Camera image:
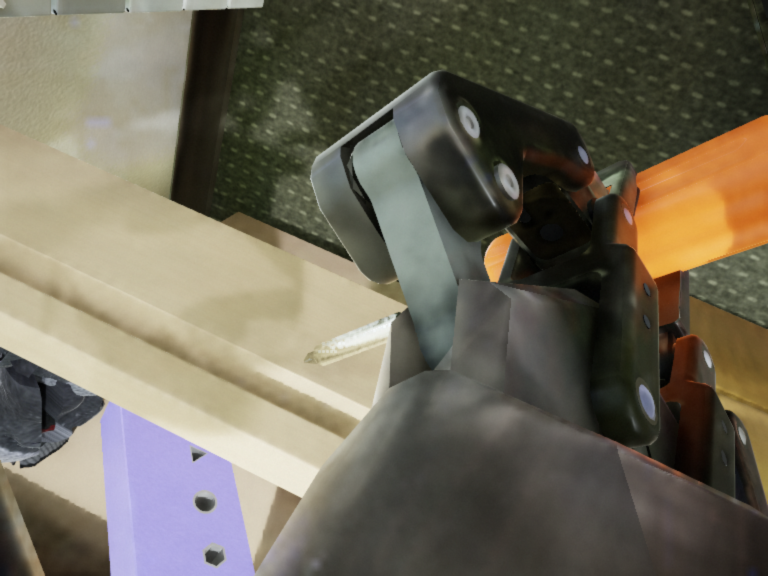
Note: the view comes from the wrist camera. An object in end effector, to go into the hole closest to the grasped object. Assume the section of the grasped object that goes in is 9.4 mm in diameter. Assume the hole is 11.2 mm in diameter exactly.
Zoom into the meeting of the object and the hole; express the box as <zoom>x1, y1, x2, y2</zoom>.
<zoom>80, 236, 420, 576</zoom>
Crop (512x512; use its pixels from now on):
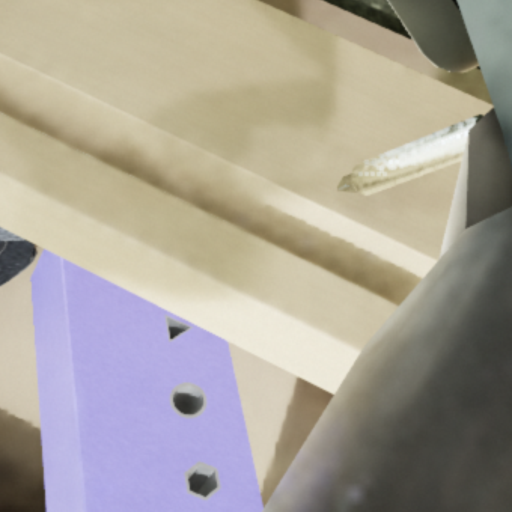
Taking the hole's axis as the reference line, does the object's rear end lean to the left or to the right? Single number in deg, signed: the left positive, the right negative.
-22
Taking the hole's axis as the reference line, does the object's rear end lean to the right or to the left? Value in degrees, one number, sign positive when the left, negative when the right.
-22
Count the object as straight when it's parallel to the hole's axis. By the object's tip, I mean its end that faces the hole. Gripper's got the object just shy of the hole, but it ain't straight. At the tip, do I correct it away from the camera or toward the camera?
Toward
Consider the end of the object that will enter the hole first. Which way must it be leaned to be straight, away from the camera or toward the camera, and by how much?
Toward the camera, 11°
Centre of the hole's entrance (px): (188, 400)
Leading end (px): (337, 189)
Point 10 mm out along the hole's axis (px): (198, 385)
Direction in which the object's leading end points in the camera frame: [-0.72, 0.33, 0.61]
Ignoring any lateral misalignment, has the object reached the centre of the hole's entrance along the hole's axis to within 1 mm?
No
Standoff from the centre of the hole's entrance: 121.4 mm
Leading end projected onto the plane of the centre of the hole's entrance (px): (188, 400)
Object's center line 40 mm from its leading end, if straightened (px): (404, 95)
